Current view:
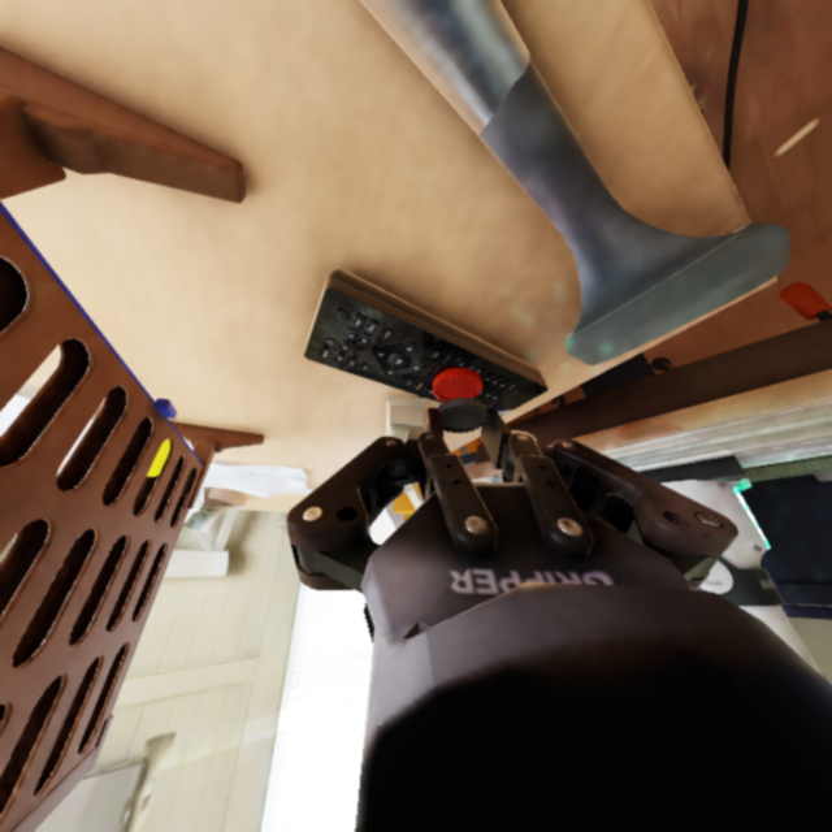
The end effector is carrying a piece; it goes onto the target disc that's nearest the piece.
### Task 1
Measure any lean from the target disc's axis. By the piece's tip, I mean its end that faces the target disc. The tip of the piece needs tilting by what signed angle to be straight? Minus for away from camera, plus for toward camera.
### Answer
+4°
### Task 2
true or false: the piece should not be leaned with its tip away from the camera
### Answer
true
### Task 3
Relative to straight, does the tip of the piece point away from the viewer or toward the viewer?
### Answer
away
